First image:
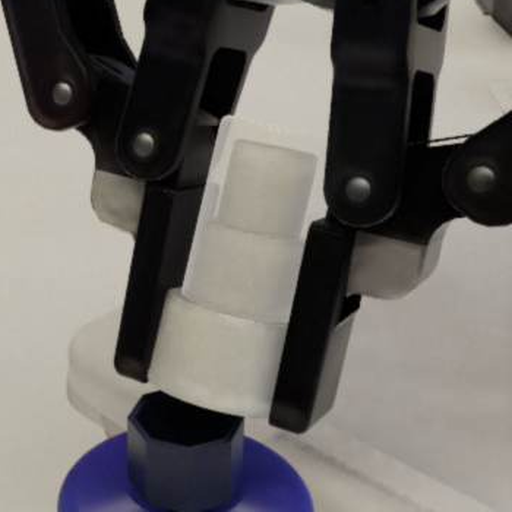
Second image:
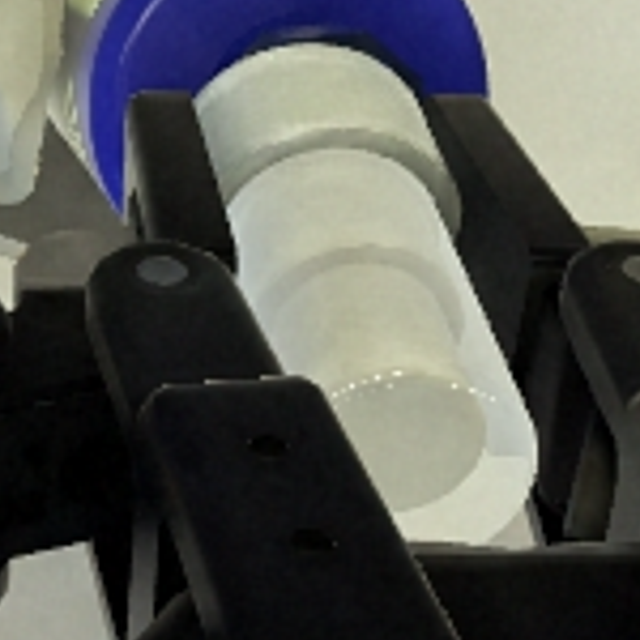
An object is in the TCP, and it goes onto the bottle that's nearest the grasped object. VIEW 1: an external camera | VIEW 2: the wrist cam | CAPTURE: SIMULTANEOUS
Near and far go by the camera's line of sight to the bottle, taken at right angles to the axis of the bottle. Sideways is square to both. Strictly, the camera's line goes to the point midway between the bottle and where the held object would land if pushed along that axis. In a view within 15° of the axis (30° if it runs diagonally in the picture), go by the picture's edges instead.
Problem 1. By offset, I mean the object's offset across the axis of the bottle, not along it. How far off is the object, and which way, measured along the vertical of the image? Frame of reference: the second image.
5 mm toward the bottom
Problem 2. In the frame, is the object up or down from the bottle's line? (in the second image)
It's down from the line in the frame.
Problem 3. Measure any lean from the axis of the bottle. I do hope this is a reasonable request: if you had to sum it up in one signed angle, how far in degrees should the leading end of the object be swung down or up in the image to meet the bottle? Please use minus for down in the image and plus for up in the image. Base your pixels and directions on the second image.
-21°
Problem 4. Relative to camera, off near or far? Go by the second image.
Near
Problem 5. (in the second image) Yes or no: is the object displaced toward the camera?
Yes
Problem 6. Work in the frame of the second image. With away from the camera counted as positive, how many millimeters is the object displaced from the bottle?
-4 mm
